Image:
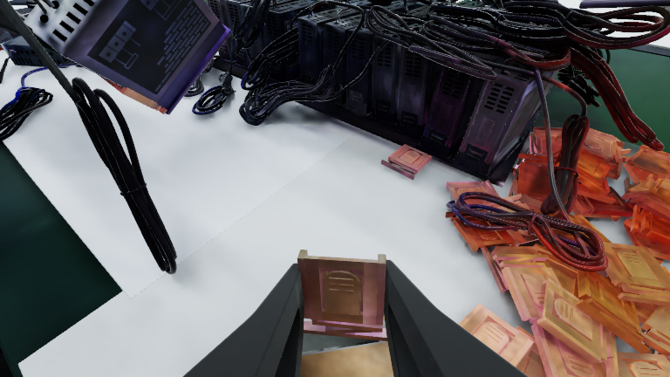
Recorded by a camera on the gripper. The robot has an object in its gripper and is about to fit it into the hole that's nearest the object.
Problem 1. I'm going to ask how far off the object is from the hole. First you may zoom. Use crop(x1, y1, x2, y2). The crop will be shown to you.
crop(230, 157, 450, 377)
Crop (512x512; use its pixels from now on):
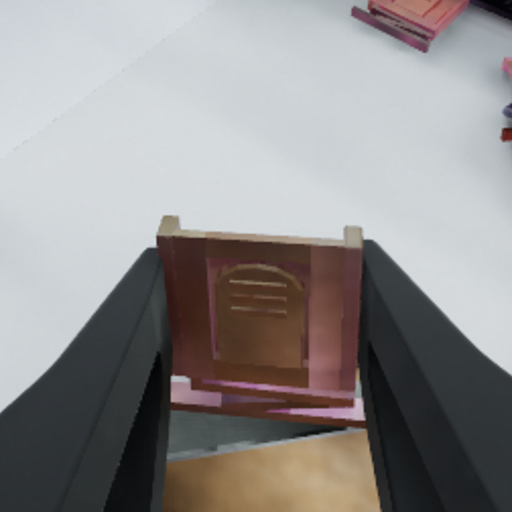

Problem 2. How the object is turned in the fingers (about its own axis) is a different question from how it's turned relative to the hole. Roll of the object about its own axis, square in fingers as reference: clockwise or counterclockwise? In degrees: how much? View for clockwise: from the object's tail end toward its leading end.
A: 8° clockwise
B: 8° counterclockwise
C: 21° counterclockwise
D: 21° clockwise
A

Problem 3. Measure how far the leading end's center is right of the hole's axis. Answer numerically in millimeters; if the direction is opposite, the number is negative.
3

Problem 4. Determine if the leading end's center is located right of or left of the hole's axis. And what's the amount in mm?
3 mm right

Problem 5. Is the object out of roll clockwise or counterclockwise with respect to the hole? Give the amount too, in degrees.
16° clockwise

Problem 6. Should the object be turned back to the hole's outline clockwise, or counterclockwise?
counterclockwise

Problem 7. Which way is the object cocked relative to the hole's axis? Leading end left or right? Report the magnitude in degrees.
0°

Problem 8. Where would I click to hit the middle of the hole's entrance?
(246, 420)

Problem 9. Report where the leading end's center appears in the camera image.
(264, 408)

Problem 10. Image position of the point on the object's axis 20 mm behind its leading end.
(261, 316)

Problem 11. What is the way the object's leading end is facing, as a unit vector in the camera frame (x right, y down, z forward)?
[0.03, 0.90, 0.44]

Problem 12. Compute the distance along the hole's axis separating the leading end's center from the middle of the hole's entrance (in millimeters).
3

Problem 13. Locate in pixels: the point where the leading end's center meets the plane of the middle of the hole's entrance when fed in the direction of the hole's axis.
(264, 421)

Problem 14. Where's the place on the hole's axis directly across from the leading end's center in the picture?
(246, 407)

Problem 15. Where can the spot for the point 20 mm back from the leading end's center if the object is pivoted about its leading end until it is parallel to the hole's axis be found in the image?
(260, 316)

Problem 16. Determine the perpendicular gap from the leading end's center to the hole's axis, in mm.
3
